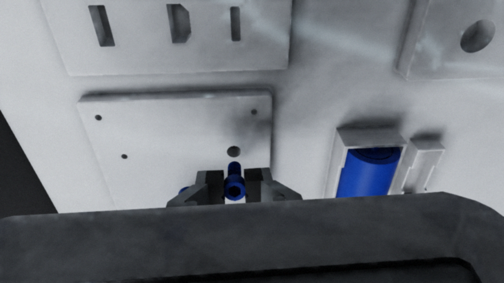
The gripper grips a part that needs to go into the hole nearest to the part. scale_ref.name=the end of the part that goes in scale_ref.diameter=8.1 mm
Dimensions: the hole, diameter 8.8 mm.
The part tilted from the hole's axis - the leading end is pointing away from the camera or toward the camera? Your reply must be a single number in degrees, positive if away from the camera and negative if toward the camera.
12
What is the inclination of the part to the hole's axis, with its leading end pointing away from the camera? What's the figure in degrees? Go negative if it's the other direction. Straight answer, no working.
12
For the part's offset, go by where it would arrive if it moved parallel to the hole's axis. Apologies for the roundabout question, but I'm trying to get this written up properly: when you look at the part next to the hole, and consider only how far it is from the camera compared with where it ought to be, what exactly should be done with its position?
Move it closer to the camera
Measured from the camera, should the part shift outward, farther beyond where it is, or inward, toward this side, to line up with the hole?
Inward
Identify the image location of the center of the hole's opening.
(234, 151)
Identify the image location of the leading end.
(234, 166)
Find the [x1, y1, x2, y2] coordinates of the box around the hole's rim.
[227, 146, 240, 157]
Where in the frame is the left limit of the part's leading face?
(227, 166)
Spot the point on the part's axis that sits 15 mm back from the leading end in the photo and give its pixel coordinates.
(234, 178)
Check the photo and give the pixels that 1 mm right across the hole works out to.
1.6
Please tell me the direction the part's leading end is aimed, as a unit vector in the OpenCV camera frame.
[-0.06, -0.41, 0.91]
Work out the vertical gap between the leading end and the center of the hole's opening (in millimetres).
9
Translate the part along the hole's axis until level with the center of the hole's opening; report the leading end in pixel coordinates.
(234, 157)
